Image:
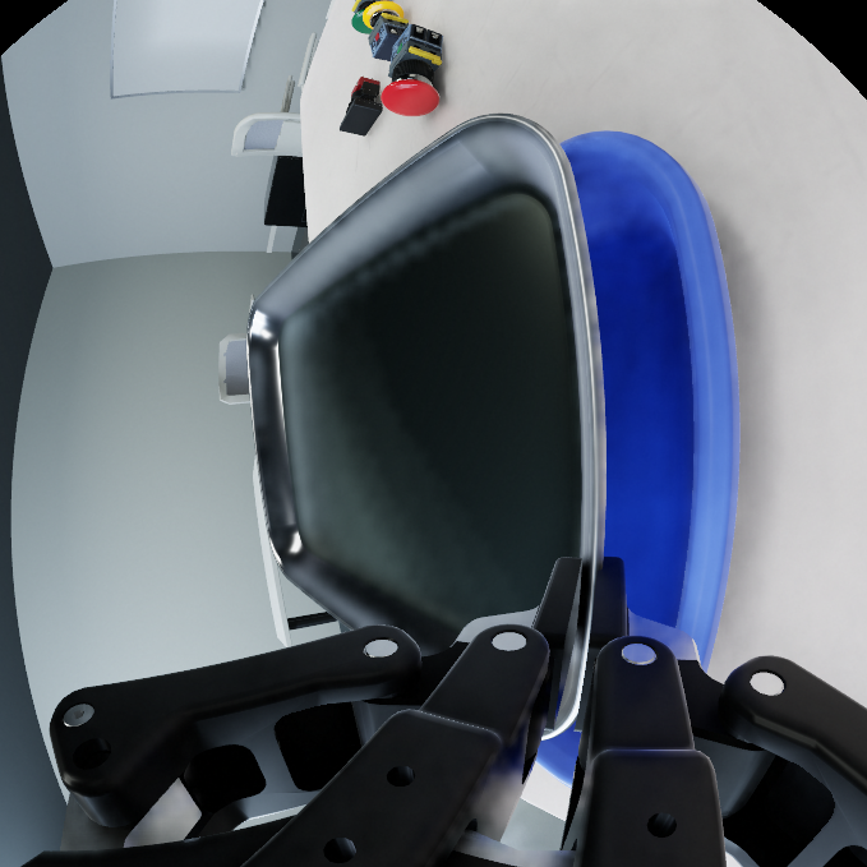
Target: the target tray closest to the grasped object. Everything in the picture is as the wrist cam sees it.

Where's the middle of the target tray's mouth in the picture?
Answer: (422, 468)
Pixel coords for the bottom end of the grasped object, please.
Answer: (369, 435)
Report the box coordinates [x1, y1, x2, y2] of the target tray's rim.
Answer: [338, 108, 640, 821]
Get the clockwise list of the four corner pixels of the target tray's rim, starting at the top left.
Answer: (338, 325), (640, 108), (620, 821), (352, 585)
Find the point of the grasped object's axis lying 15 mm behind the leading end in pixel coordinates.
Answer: (339, 439)
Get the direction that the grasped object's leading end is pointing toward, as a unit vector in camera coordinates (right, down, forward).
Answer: [0.79, -0.18, 0.58]
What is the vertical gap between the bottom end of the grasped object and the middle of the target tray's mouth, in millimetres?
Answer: 27.5
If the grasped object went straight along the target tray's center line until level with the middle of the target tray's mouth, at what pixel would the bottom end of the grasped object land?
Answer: (425, 433)
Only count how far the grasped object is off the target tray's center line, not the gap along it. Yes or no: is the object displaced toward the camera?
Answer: Yes
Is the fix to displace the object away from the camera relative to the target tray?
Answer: Yes
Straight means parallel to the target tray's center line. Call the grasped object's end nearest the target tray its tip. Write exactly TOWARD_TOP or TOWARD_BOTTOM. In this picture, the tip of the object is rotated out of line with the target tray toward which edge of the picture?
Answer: TOWARD_TOP
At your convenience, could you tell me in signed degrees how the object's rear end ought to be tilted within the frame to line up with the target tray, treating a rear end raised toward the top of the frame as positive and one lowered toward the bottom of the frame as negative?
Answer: +4°
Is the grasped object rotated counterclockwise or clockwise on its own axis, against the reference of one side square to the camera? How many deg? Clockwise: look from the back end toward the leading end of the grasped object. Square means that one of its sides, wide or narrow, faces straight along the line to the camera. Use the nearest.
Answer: 4° clockwise
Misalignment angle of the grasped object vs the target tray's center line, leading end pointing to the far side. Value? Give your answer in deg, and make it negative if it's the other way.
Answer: 11
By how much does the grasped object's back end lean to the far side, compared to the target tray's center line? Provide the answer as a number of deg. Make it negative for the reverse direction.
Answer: -11
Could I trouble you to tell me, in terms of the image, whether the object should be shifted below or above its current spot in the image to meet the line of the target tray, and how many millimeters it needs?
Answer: Below, 16.7 mm
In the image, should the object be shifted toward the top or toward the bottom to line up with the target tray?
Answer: Toward the bottom
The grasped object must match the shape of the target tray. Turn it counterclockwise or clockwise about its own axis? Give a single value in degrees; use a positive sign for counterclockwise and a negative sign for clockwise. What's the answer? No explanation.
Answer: 1
